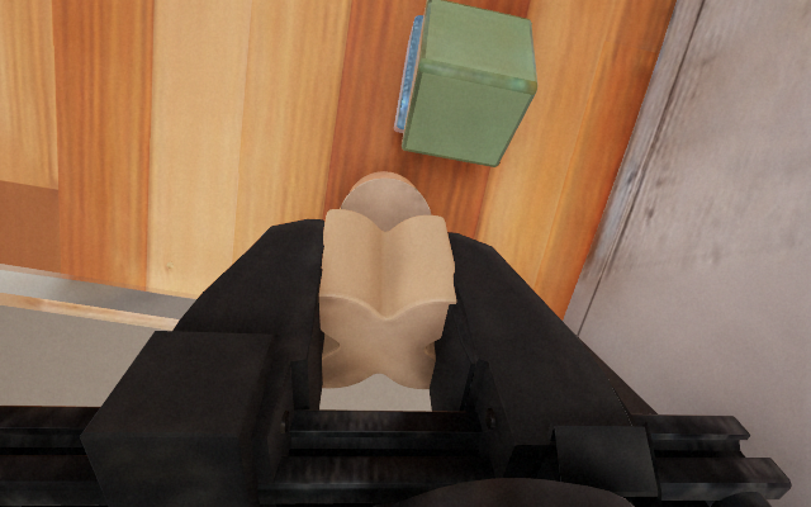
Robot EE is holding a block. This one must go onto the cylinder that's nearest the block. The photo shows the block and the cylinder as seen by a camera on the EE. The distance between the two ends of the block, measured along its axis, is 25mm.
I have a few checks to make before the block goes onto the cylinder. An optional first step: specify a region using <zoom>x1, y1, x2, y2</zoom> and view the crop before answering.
<zoom>280, 140, 540, 400</zoom>
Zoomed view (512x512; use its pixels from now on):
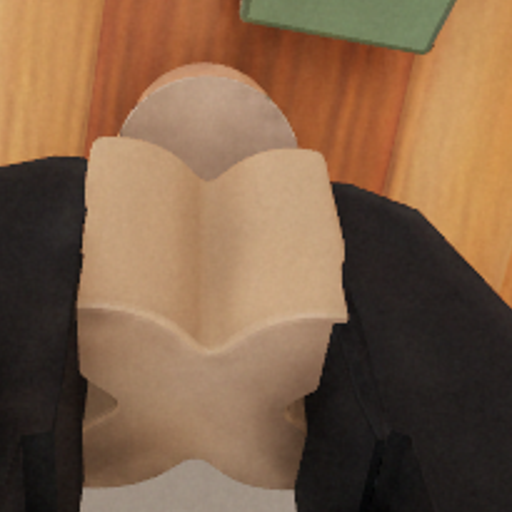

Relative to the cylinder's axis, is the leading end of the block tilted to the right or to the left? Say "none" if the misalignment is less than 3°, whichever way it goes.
none

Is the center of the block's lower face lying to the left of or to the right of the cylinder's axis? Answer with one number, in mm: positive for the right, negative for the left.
-1.1

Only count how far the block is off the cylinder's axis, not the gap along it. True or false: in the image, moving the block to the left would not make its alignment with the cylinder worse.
False

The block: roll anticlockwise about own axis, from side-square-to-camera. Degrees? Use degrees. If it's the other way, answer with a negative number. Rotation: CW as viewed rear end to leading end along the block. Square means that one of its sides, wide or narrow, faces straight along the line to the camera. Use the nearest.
-4.2

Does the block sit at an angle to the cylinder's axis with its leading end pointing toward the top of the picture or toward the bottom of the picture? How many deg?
22.5° up
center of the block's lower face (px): [202, 233]
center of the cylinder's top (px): [207, 170]
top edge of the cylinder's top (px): [206, 74]
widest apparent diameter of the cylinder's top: 189 px
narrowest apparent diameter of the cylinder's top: 183 px
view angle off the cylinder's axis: 11.4°

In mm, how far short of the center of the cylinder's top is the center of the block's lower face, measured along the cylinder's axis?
Can't tell exactly when looking along the axis: roughly 23 to 37 mm. A look from the side would help.
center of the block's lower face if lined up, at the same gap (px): [212, 228]
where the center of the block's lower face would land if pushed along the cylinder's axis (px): [200, 173]
